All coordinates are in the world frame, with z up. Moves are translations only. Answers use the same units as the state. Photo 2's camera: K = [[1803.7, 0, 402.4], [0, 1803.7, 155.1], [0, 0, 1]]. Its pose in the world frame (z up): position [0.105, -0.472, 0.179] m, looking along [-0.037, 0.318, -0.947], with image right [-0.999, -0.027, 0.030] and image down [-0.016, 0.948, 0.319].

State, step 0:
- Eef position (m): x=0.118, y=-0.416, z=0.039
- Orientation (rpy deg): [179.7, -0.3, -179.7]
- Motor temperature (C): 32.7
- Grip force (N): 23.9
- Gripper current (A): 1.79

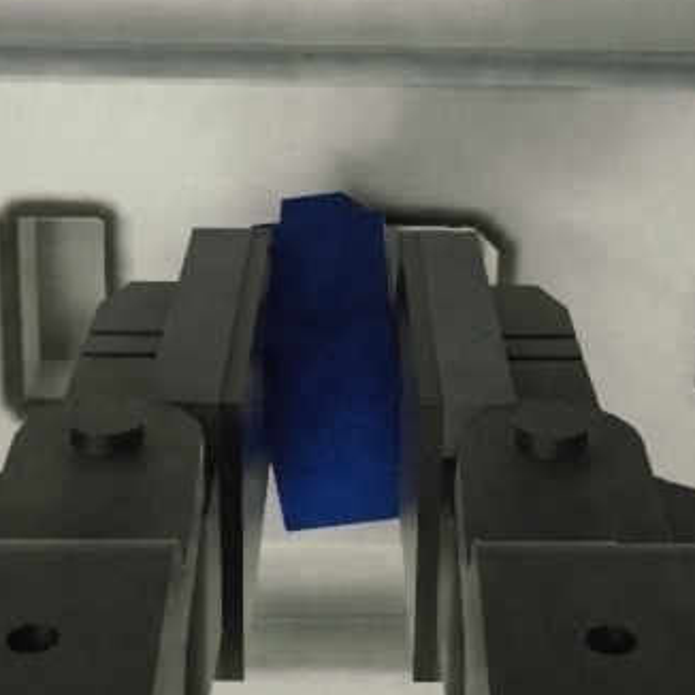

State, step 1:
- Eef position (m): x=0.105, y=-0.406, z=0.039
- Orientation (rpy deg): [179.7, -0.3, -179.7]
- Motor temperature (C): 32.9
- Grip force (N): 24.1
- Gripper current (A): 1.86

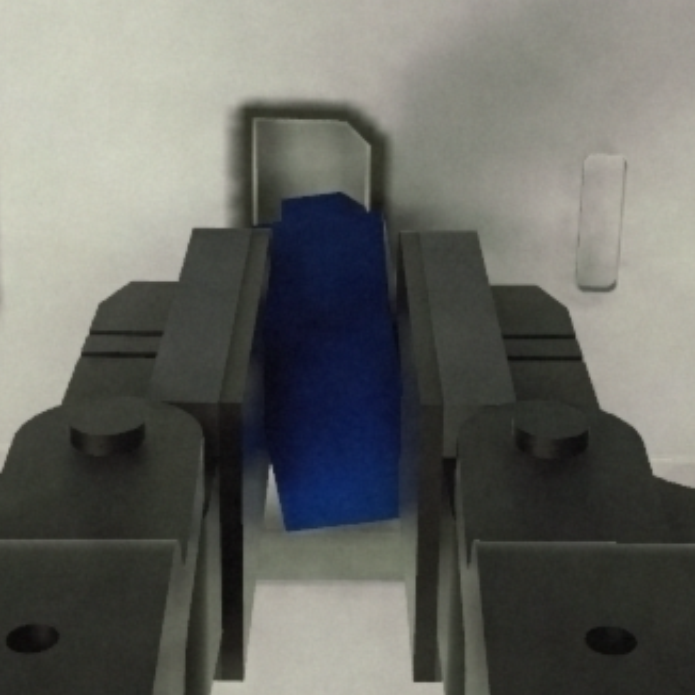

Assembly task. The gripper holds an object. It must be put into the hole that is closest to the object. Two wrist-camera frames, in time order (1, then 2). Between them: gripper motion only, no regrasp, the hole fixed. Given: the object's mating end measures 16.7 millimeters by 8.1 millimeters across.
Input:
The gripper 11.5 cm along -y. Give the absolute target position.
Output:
x=0.105, y=-0.521, z=0.039
